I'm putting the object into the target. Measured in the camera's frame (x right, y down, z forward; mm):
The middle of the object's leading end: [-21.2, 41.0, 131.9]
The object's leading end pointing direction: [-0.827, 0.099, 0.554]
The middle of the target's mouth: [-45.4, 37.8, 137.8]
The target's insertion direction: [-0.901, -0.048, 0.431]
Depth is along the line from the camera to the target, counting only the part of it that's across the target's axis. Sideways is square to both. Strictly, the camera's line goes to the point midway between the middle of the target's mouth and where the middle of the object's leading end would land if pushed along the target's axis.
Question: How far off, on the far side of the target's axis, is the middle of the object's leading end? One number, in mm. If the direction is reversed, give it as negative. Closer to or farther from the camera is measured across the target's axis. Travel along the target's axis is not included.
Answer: 5.5
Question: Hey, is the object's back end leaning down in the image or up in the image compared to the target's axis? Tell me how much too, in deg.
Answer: 5° up
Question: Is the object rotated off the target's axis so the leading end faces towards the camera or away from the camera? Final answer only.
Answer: Away
